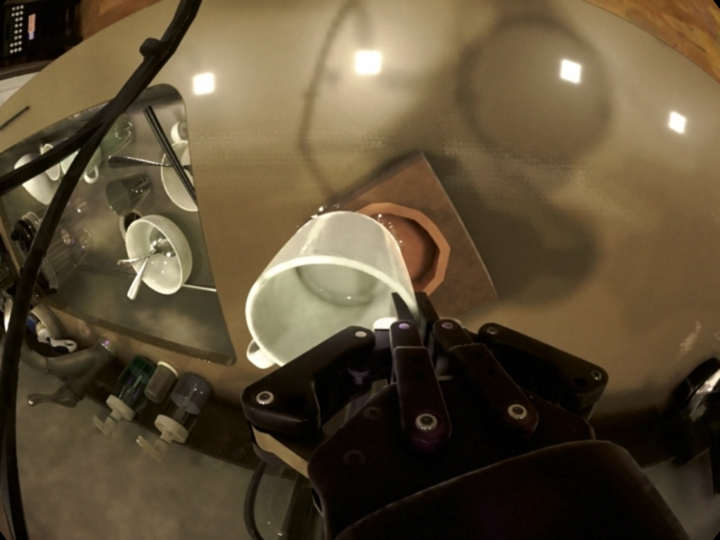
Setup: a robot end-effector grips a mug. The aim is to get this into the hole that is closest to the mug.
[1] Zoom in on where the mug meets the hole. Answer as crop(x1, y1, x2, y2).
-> crop(180, 90, 470, 380)
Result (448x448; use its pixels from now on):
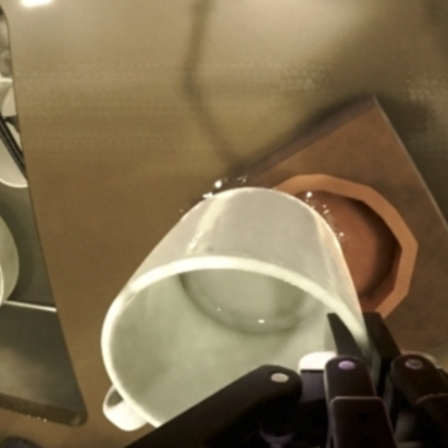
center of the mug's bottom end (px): (257, 261)
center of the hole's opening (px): (323, 264)
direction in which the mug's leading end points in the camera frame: [0.07, -0.56, 0.83]
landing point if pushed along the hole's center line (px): (269, 226)
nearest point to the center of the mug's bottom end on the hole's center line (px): (318, 303)

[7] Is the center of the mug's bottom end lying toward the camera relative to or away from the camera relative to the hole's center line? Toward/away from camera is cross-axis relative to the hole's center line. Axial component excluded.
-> toward

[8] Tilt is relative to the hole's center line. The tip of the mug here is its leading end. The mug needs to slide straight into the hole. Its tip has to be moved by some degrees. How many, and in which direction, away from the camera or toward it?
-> 2 degrees, away from the camera.

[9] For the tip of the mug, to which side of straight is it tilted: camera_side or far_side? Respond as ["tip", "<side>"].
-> ["tip", "camera_side"]

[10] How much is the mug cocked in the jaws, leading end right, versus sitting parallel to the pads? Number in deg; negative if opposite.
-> 5

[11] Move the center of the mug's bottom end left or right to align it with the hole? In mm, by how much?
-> right, 30.7 mm

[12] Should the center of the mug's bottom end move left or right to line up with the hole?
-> right

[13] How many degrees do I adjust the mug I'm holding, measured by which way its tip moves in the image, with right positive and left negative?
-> 4°

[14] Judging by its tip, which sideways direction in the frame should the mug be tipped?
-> Right
